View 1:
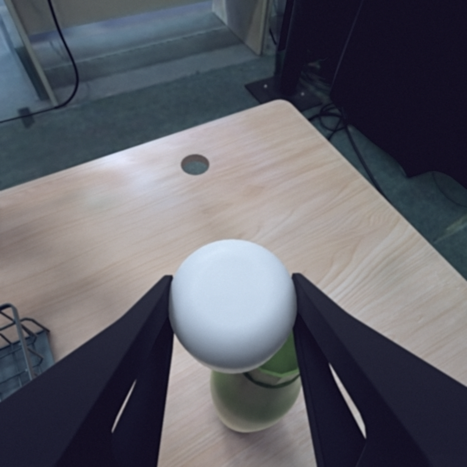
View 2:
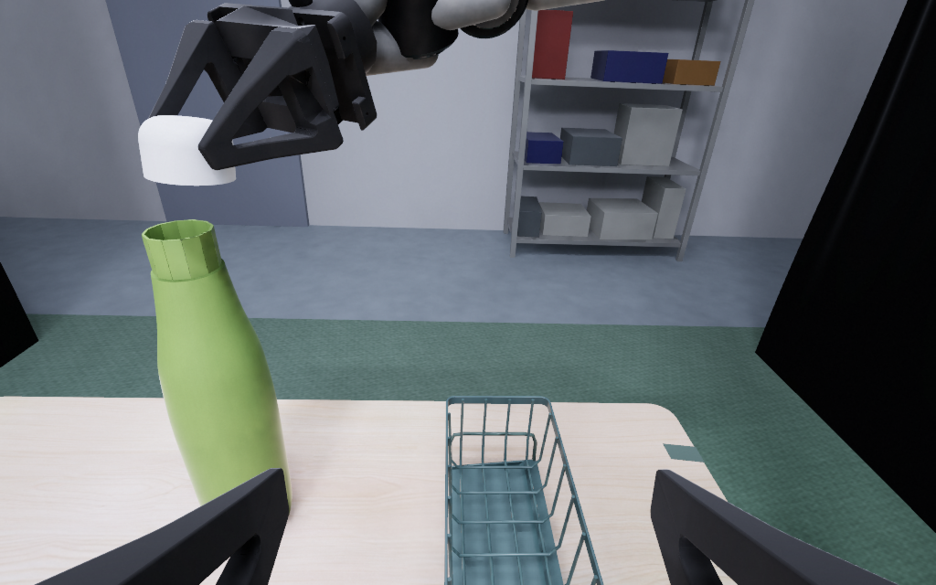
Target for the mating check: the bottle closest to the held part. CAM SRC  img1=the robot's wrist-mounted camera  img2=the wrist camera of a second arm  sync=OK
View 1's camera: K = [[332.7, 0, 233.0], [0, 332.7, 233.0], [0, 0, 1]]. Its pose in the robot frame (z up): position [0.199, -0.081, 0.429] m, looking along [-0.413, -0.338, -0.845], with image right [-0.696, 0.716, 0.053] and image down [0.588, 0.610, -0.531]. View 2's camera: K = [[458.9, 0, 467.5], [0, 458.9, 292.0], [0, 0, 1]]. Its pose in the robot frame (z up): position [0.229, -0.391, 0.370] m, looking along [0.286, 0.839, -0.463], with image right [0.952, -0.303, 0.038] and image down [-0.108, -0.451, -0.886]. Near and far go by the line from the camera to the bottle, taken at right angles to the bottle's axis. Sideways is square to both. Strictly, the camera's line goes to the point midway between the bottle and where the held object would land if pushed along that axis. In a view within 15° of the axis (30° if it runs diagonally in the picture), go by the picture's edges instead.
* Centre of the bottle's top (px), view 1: (277, 335)
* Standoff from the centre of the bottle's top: 3.48 cm
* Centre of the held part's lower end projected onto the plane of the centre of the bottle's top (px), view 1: (228, 337)
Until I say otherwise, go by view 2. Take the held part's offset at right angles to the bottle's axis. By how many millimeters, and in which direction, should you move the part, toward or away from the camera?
20.1 mm away from the camera
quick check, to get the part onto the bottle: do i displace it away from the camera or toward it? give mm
away from the camera, 20.1 mm
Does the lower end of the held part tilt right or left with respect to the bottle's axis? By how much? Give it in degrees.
Left, 6°
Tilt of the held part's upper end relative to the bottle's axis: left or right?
Right
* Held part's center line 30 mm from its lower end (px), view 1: (233, 291)
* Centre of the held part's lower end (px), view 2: (191, 177)
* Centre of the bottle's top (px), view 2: (178, 229)
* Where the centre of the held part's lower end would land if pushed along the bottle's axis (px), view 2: (206, 237)
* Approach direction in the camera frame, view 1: [-0.05, 0.53, 0.85]
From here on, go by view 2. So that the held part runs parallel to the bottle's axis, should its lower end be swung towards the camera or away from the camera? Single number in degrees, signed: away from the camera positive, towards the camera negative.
1
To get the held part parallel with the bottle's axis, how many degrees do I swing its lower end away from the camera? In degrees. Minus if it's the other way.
1
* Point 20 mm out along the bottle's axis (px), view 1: (285, 322)
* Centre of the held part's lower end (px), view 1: (232, 313)
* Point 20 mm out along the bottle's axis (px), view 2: (169, 197)
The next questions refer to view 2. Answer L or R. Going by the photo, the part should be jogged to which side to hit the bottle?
L
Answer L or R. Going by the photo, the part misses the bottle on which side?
R
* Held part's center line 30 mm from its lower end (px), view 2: (185, 119)
